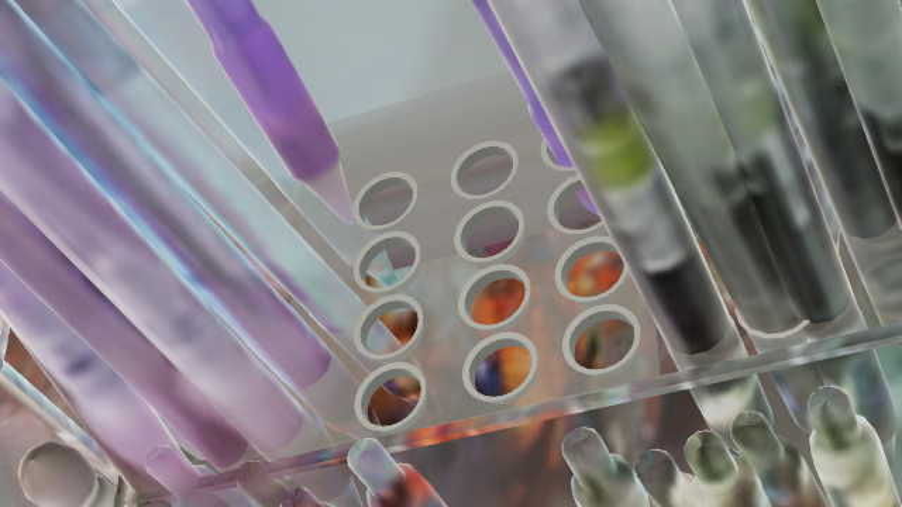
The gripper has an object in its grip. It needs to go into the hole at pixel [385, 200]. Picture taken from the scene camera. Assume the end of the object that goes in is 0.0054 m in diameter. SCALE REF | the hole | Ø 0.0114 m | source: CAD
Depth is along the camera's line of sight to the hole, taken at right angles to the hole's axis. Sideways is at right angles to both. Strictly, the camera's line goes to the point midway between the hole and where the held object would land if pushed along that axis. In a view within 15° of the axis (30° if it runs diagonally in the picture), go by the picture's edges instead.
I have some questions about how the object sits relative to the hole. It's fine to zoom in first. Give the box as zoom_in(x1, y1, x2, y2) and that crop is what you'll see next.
zoom_in(230, 110, 500, 380)
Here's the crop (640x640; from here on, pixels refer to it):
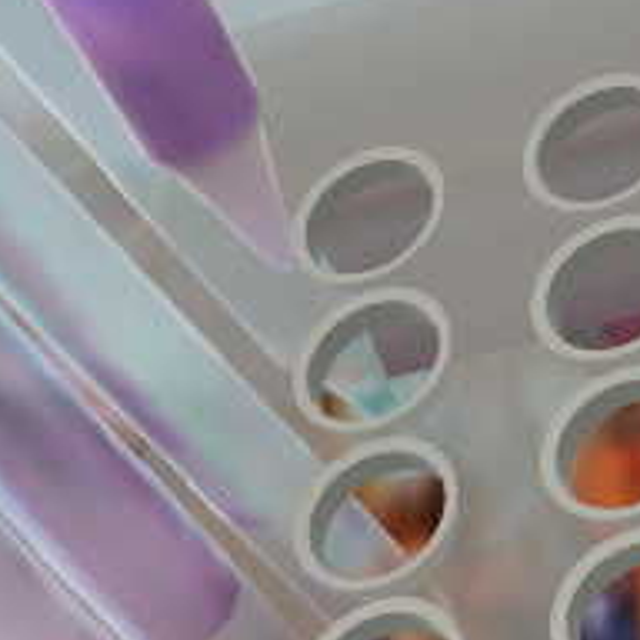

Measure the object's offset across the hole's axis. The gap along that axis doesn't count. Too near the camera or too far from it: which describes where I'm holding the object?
Too near the camera.

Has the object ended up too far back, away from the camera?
No

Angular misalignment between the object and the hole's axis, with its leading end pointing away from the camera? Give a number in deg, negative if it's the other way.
-13
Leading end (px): [289, 270]
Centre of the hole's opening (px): [367, 214]
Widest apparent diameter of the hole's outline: 141 px
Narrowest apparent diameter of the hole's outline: 98 px
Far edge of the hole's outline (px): [337, 175]
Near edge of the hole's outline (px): [397, 254]
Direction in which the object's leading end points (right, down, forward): [0.40, 0.73, 0.55]
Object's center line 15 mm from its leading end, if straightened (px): [205, 158]
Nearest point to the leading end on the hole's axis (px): [348, 187]
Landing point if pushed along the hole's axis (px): [309, 296]
